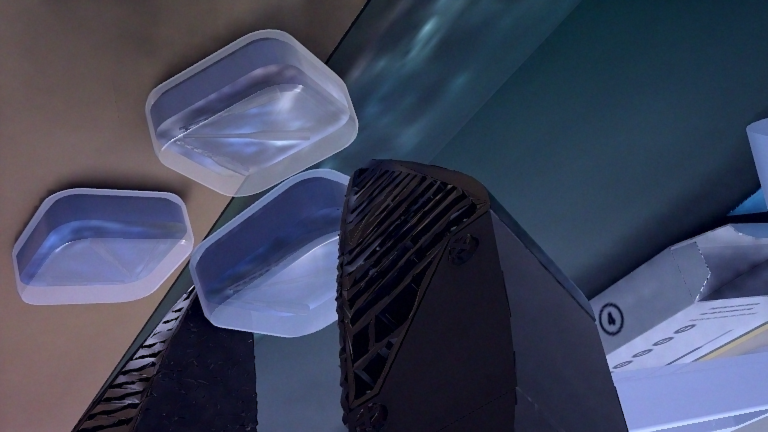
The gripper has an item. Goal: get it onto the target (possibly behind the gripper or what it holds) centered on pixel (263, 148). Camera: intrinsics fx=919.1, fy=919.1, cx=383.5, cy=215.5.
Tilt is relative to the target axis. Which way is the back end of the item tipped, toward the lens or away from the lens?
Toward the lens
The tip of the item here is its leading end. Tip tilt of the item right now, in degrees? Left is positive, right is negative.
+4°
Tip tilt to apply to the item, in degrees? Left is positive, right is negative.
-4°
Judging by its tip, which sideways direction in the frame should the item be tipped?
Right
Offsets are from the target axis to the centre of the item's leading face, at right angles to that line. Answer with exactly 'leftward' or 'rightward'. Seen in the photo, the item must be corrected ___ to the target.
leftward
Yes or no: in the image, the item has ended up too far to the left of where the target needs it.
No
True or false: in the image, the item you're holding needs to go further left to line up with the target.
True
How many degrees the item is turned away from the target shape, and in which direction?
7° counterclockwise
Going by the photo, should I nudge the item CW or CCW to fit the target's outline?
Nudge it 7° CW.
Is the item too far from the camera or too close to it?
Too close to the camera, by 3.1 mm.
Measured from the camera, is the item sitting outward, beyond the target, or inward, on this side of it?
Inward
